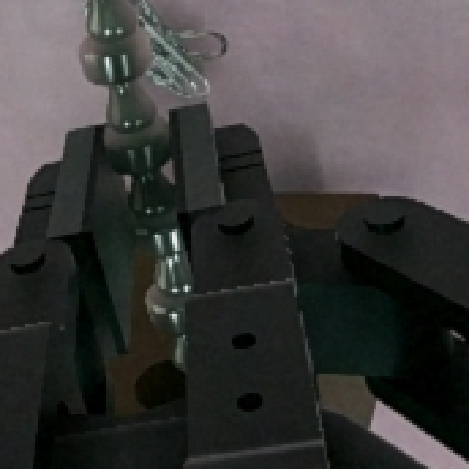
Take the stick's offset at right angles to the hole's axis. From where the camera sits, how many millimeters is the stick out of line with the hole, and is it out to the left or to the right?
6 mm, to the right
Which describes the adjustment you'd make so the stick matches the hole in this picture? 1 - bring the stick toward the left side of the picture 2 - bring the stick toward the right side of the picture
1
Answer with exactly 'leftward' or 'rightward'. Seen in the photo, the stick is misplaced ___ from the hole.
rightward
